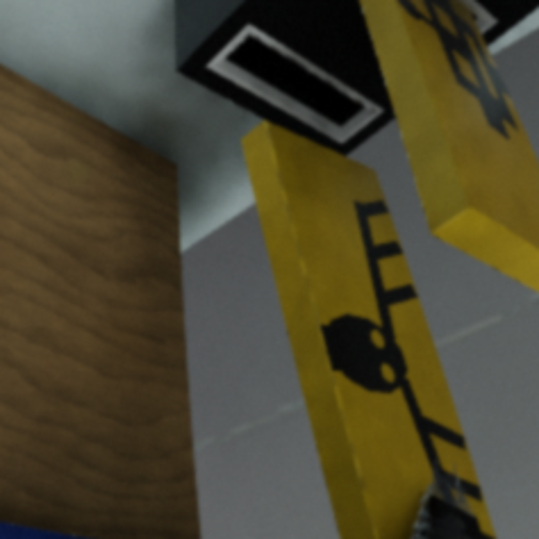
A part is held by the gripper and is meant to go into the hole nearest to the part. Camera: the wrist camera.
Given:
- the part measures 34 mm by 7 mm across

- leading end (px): (311, 154)
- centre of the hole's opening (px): (299, 88)
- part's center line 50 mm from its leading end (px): (380, 386)
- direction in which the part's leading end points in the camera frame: [-0.24, -0.83, 0.50]
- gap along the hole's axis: 0.0197 m
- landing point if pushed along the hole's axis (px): (299, 89)
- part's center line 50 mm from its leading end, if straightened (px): (354, 379)

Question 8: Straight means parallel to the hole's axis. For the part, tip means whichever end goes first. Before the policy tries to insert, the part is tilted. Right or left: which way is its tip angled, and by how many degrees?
Left, 5 degrees

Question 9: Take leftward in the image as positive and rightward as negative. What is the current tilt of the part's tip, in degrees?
5°

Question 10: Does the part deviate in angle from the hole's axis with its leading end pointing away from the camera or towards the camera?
towards

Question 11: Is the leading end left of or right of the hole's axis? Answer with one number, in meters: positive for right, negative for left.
-0.0001
